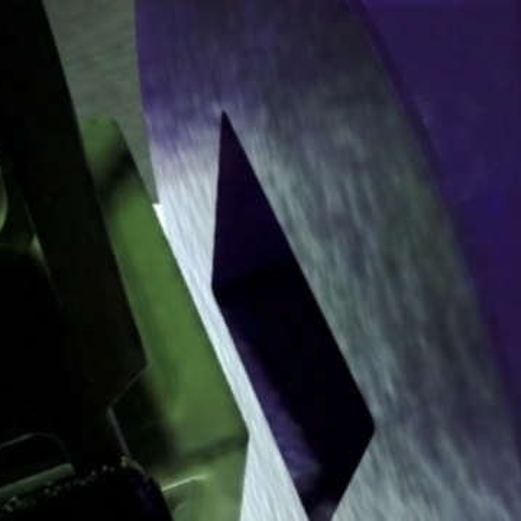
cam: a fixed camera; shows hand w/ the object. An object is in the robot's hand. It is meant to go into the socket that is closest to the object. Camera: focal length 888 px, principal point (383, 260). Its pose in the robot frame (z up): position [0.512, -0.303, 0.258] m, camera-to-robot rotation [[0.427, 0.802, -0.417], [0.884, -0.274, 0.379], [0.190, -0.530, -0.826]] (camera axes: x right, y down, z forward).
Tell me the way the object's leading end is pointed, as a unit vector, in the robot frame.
[0.00, 1.00, 0.01]
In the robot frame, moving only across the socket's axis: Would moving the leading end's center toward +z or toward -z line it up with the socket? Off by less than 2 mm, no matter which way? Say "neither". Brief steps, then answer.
Move toward the bottom of the picture ≈ 2.7 mm, along [0.91, 0.00, -0.41]
Move further from the camera ≈ 1.6 mm, along [-0.41, 0.00, -0.91]
z: 2.7 × -0.41 + 1.6 × -0.91 = -2.6 mm
Final answer: -z
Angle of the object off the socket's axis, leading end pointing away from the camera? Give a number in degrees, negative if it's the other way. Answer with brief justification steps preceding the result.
If it were straight, the object would be seen about 82° from end-on
It's seen about 82° from end-on
Its back end leans 82 - 82 = 0°
Final answer: 0
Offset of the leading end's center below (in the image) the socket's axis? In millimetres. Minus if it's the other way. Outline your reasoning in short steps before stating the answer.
Leading end at (182, 354), socket at (274, 342)
Gap along the axis ≈ 14.7 mm
Pushed straight in, it lands at (271, 325)
Its miss has a component of 17.1 px toward the top of the picture
Scale that way ≈ 6.23 px/mm
Offset = 17.1 / 6.23 = 2.7 mm
Final answer: -2.7
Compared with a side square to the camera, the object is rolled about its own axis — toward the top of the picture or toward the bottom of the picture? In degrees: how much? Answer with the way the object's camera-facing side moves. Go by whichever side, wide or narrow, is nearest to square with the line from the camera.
27° up
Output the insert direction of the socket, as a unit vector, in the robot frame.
[0.00, 1.00, 0.00]
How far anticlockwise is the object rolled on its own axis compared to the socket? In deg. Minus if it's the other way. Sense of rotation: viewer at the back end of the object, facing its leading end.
2
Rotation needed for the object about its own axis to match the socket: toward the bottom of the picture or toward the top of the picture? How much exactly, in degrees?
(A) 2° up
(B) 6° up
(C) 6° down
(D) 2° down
D
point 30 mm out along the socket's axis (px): (86, 404)
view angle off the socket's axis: 76°
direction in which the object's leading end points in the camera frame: [0.88, -0.28, 0.37]
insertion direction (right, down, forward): [0.88, -0.27, 0.38]
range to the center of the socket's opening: 14.5 cm
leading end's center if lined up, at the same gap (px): (186, 371)
